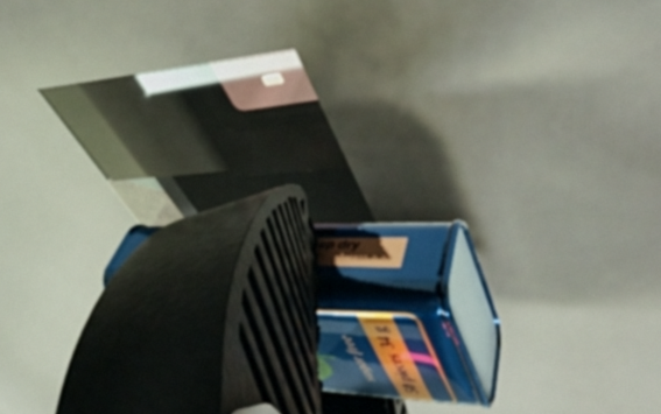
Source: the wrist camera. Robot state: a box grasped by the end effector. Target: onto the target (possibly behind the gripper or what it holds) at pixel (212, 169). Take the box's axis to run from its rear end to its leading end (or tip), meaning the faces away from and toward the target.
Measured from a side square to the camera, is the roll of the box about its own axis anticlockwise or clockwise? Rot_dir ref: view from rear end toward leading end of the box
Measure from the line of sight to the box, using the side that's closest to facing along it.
anticlockwise

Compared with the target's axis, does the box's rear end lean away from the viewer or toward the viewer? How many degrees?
0°
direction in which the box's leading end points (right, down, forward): [0.32, -0.67, 0.67]
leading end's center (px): (310, 268)

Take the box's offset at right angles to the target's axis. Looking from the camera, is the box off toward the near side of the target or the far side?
Far side
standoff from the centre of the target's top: 12.9 mm
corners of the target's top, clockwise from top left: (34, 89), (294, 45), (391, 251), (159, 250)

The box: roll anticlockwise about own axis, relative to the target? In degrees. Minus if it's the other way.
0
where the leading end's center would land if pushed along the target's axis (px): (325, 225)
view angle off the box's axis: 58°
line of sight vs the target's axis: 54°
